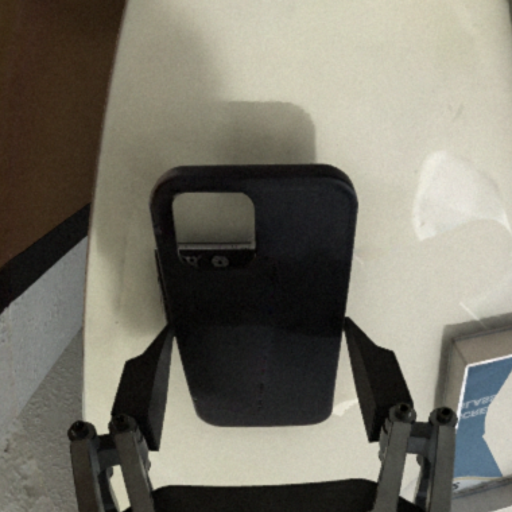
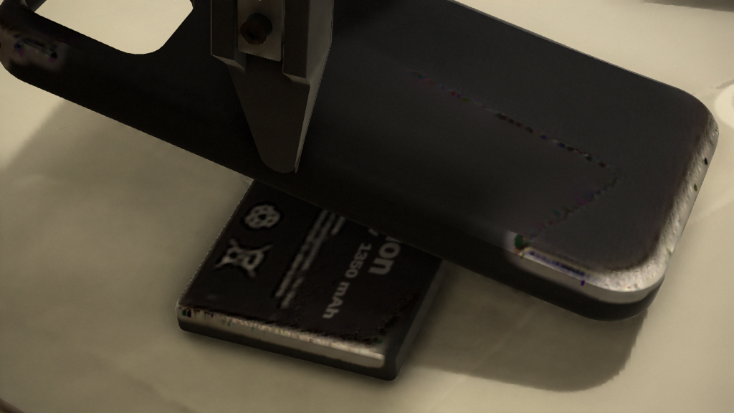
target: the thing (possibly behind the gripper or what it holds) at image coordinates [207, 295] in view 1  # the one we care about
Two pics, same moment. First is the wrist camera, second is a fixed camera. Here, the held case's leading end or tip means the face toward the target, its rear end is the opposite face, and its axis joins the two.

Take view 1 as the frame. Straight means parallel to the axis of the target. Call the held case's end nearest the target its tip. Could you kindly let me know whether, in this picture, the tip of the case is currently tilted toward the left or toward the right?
The tip is tilted toward the left.
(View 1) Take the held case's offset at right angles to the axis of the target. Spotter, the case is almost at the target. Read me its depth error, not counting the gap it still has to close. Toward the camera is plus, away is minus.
+6.5 mm
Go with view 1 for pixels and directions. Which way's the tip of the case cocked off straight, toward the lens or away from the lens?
Toward
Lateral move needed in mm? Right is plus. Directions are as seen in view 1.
-26.1 mm
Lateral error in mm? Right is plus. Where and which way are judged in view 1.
26.1 mm
